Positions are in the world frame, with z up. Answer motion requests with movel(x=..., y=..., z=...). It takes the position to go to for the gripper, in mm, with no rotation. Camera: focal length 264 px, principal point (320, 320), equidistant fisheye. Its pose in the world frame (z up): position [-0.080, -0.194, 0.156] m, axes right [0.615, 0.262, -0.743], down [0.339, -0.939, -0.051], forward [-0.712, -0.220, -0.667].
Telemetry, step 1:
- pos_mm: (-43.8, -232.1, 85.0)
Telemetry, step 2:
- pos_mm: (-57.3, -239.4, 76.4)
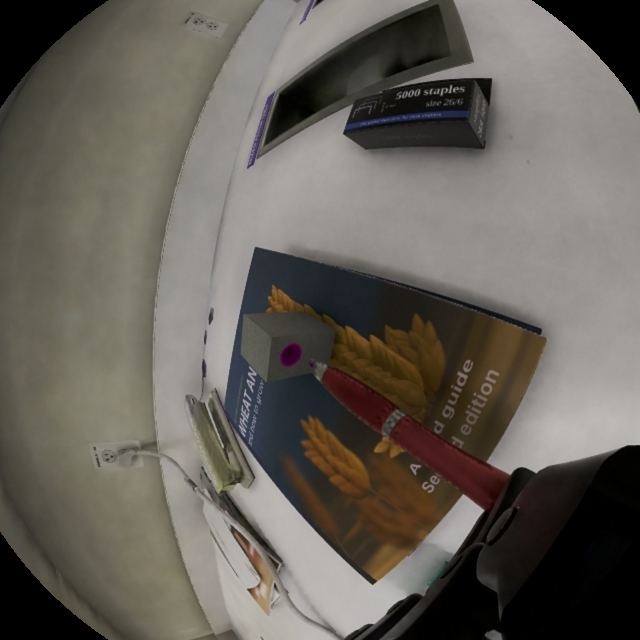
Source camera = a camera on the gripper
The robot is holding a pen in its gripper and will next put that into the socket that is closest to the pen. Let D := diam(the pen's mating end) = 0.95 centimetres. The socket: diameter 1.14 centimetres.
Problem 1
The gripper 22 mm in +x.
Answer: movel(x=-35.3, y=-239.4, z=76.4)
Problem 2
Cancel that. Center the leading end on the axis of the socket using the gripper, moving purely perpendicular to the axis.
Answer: movel(x=-57.3, y=-241.8, z=78.9)
